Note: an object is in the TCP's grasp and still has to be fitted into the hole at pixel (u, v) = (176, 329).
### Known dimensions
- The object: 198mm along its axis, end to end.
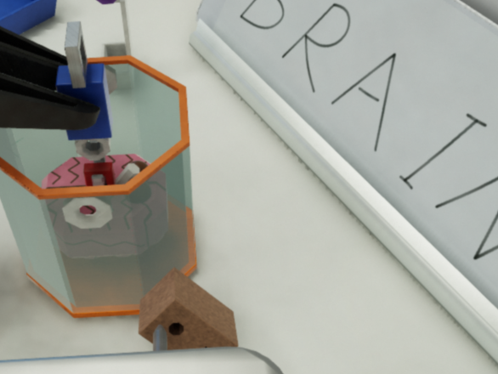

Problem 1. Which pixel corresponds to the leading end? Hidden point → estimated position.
[160, 326]
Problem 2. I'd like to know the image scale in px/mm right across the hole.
2.1
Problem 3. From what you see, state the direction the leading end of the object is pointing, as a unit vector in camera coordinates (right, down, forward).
[-0.03, -0.39, 0.92]
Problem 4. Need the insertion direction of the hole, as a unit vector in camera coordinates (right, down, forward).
[-0.01, -0.43, 0.90]
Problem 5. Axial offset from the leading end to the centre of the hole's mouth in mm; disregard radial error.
9 mm
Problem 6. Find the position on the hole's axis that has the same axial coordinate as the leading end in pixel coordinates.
[176, 340]
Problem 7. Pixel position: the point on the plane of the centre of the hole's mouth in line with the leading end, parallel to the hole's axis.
[160, 315]
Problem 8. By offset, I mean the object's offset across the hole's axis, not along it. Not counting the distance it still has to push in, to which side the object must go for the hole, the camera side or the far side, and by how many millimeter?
To the far side, 8 mm.
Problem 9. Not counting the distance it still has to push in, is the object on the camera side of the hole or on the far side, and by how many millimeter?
On the camera side, 8 mm.
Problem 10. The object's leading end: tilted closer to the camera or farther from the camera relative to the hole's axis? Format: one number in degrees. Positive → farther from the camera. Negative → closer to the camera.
2
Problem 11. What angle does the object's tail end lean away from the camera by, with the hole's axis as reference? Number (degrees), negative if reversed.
-2
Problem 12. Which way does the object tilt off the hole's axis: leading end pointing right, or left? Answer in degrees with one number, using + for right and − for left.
-1
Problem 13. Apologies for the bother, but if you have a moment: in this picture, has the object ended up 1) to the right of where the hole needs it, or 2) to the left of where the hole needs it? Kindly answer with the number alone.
2
